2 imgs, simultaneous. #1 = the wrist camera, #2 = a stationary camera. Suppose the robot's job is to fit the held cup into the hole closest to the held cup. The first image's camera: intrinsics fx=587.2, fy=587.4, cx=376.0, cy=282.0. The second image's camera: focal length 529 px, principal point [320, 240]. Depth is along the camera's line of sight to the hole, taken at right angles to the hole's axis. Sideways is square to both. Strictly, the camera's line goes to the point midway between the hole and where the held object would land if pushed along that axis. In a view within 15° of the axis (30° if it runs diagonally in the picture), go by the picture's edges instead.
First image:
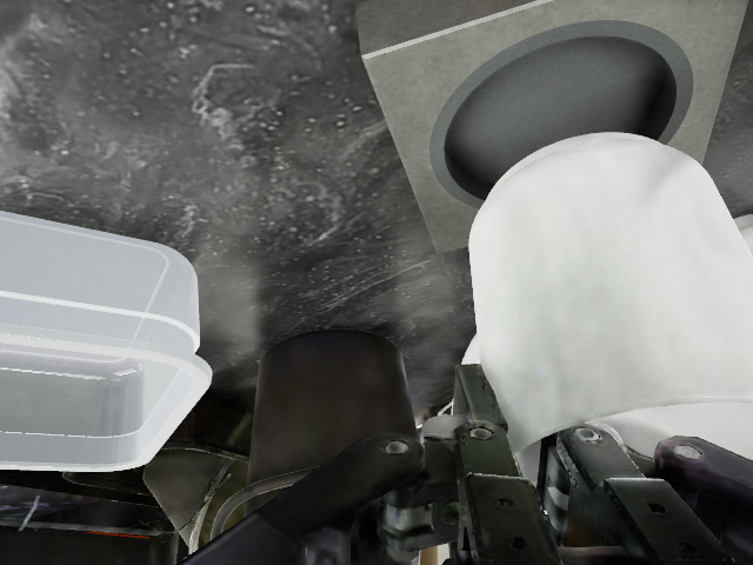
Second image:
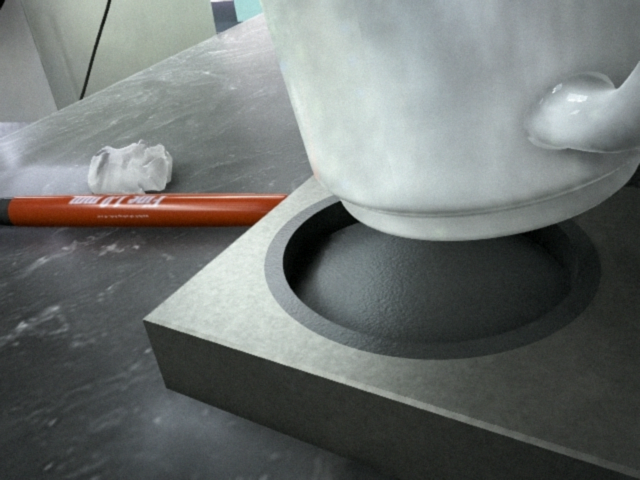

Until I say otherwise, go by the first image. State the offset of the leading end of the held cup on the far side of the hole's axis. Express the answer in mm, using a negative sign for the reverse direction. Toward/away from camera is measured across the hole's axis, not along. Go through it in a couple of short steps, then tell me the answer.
The first image: leading end at [580, 210], hole at [556, 134]
The second image: leading end at [477, 168], hole at [422, 246]
Let g be the gap along the axis, d the offset away from the first image's camera, and s the offset to the right in the first image
s ≈ -0.6 mm
In the first image it looks 26.6 mm out along the axis: 0.76 g + 0.65 d = 26.6
In the second image it looks 13.0 mm across the axis (right is positive): 0.99 d + 0.14 s = 13.0
Solving: g = 23.7 mm, d = 13.2 mm
=> 13.2
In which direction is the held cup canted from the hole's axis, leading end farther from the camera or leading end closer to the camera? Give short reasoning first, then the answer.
Leading end at [580, 210]
50 mm back along its center line: [615, 335]
If it were straight, that would be at [626, 345]
The difference has a component of 10.1 px closer to the camera
At about 1.26 px/mm, that's 10.1 / 1.26 = 8.0 mm
Its back end leans asin(8.0 / 50) = 9° that way, so its leading end points farther from the camera
=> farther
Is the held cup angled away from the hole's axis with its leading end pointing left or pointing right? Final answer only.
right
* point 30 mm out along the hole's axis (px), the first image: [580, 204]
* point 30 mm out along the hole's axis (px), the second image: [422, 141]
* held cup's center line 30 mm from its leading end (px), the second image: [461, 41]
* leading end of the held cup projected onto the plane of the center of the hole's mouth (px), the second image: [472, 251]
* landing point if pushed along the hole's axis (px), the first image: [562, 158]
